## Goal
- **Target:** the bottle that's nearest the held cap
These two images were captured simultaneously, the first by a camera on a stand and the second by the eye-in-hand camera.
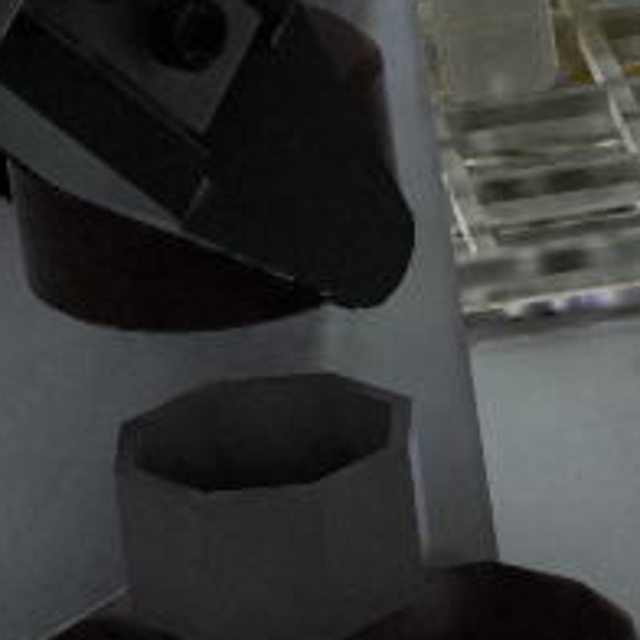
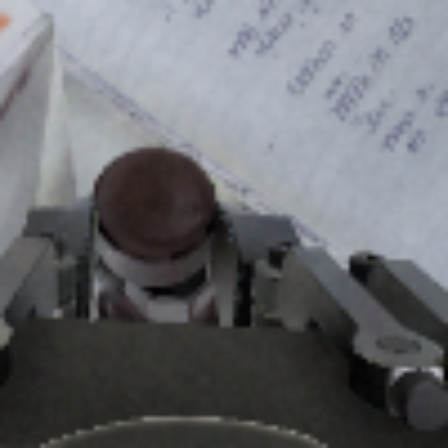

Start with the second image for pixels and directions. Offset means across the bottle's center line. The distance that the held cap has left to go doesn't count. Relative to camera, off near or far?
Far
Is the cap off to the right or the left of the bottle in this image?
The left
